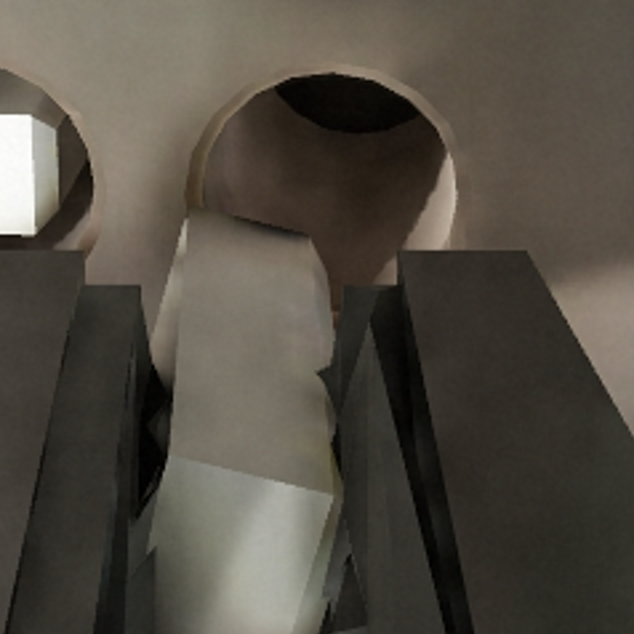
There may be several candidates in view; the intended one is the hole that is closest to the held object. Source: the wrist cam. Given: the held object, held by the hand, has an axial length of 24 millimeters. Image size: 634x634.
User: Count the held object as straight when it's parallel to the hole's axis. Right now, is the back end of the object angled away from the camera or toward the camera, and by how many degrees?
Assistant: Toward the camera, 3 degrees
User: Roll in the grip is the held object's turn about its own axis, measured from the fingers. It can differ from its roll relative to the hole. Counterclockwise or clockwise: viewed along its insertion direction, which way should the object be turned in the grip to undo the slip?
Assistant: It should be turned counterclockwise in the grip.
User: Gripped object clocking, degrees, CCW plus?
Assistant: -15°
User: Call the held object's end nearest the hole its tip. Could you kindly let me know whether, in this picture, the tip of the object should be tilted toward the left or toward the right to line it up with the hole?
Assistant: The tip should be tilted toward the right.
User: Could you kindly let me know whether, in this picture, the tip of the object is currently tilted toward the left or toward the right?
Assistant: The tip is tilted toward the left.
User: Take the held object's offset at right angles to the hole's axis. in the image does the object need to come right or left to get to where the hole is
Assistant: right
